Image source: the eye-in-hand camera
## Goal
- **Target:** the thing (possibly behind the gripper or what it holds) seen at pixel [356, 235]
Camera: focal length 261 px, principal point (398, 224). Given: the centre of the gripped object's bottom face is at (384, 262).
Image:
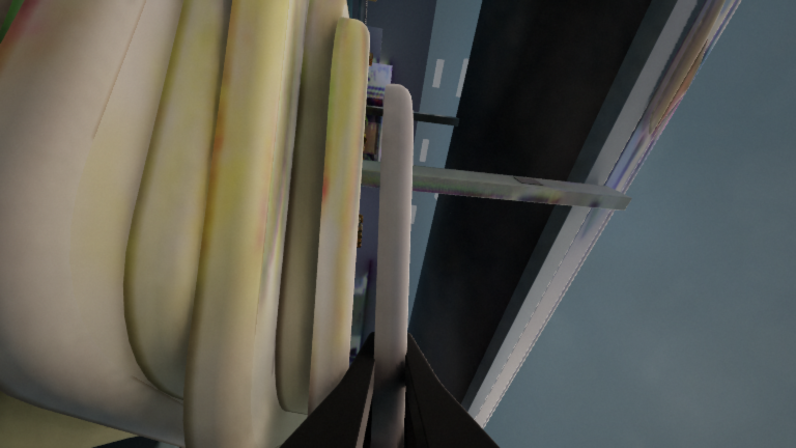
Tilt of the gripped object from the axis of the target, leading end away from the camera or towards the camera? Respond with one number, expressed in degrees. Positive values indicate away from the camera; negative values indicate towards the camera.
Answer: 7

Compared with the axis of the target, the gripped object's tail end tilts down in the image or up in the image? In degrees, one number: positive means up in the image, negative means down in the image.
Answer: 1

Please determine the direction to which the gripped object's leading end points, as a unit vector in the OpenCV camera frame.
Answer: [-1.00, -0.03, -0.03]

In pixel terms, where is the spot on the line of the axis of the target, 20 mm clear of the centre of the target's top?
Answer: (383, 237)

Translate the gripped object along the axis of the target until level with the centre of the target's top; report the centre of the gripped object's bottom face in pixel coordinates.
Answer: (354, 260)
